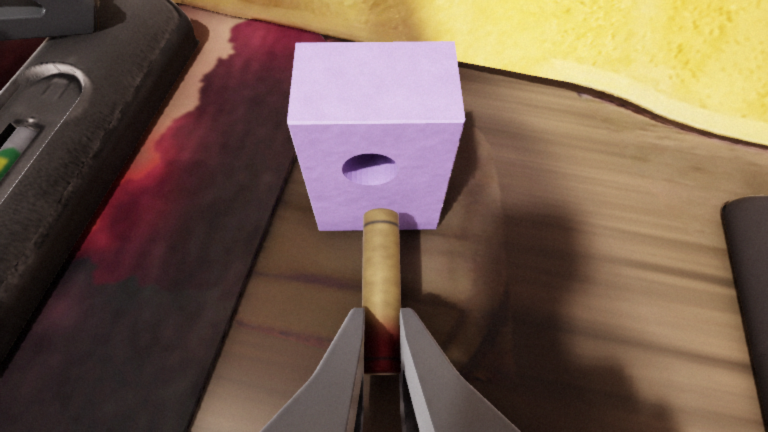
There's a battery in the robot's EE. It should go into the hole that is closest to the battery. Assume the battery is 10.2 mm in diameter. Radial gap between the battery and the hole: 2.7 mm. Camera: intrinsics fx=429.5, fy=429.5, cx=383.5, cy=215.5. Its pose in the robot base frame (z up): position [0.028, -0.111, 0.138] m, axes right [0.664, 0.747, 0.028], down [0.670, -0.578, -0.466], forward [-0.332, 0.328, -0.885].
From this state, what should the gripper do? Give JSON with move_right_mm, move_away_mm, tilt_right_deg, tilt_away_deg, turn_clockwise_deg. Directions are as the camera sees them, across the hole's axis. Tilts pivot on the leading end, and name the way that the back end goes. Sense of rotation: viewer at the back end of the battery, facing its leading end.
{"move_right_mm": -2.9, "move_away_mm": -9.8, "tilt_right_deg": 1, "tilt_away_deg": -4, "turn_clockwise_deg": 0}

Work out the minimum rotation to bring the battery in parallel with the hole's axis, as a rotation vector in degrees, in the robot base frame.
[-3, -3, 0]

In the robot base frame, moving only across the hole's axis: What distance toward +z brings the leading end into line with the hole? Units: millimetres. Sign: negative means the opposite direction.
9.8

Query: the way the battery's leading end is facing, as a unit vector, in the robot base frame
[-0.75, 0.65, 0.07]
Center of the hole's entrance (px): (370, 170)
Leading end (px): (380, 211)
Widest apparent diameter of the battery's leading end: 35 px
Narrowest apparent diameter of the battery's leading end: 14 px
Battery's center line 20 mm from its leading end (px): (381, 278)
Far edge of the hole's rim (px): (370, 185)
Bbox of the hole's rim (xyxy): [342, 153, 398, 185]
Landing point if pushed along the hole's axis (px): (380, 188)
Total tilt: 4°
